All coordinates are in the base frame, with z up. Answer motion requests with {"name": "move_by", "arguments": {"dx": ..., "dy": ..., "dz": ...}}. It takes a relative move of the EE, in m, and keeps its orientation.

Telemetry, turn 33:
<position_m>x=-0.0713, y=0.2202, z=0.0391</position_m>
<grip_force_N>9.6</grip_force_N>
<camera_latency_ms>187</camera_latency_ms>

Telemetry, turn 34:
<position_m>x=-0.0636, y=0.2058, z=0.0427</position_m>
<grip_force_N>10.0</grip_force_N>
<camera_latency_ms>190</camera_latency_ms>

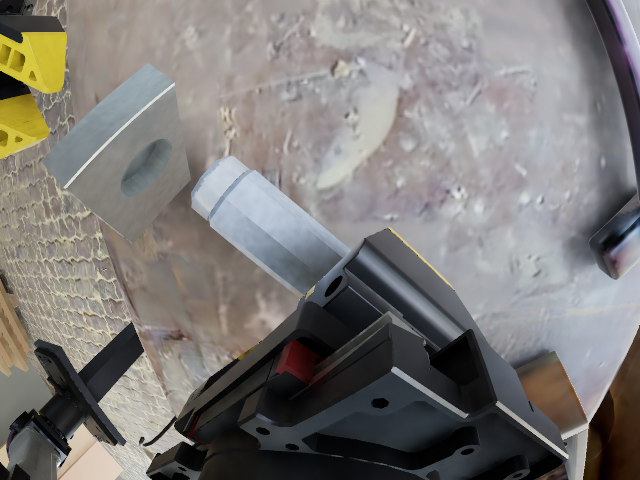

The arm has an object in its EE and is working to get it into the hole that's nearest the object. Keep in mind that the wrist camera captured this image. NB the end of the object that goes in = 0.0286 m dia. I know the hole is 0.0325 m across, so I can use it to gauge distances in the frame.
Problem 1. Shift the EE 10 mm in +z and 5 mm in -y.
{"name": "move_by", "arguments": {"dx": 0.0000, "dy": -0.0050, "dz": 0.0100}}
